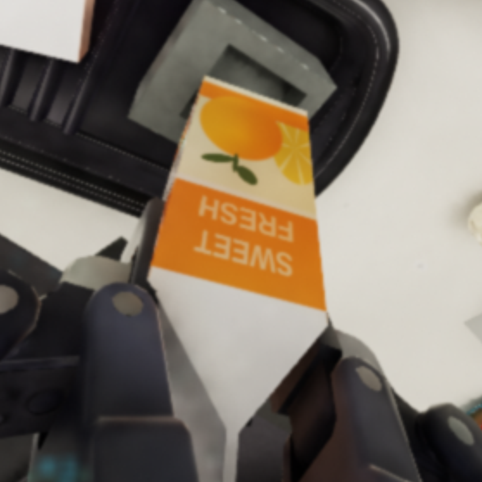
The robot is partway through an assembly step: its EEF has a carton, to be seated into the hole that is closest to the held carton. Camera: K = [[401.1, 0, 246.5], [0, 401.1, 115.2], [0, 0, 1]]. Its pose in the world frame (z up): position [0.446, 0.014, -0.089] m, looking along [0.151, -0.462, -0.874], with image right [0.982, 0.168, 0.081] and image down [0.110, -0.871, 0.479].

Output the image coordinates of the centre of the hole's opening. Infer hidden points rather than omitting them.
(243, 105)
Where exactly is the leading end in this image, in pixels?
(239, 130)
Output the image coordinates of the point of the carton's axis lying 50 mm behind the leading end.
(225, 243)
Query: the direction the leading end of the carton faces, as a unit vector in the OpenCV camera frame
[0.07, -0.61, 0.79]
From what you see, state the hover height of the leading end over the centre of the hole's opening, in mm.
20.2 mm
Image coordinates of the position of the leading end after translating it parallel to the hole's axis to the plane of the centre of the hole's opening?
(236, 106)
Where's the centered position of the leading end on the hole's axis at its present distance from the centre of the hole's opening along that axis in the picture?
(246, 129)
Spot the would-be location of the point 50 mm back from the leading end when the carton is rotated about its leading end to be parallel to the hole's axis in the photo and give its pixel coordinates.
(251, 224)
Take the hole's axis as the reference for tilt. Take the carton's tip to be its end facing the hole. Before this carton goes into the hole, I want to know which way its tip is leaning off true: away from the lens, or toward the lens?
Toward the lens
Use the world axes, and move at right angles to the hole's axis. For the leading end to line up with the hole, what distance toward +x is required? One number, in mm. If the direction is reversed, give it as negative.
2.7
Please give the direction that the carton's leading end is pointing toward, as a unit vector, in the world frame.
[0.12, 0.18, -0.98]
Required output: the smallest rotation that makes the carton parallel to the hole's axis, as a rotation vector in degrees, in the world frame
[-10, 7, 0]
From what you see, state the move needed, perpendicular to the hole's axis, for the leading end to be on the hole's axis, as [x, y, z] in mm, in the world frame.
[2.7, 0.8, 0.0]
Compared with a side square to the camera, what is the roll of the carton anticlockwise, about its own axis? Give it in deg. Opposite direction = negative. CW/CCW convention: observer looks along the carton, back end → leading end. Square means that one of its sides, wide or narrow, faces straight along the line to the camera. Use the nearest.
-15
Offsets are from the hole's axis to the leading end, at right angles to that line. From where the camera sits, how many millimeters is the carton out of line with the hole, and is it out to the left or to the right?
2.8 mm, to the left
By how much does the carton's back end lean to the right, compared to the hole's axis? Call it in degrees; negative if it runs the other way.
-9
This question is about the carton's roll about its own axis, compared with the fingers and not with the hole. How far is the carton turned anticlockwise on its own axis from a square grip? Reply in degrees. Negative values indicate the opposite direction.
7
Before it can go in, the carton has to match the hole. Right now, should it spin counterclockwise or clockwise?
clockwise
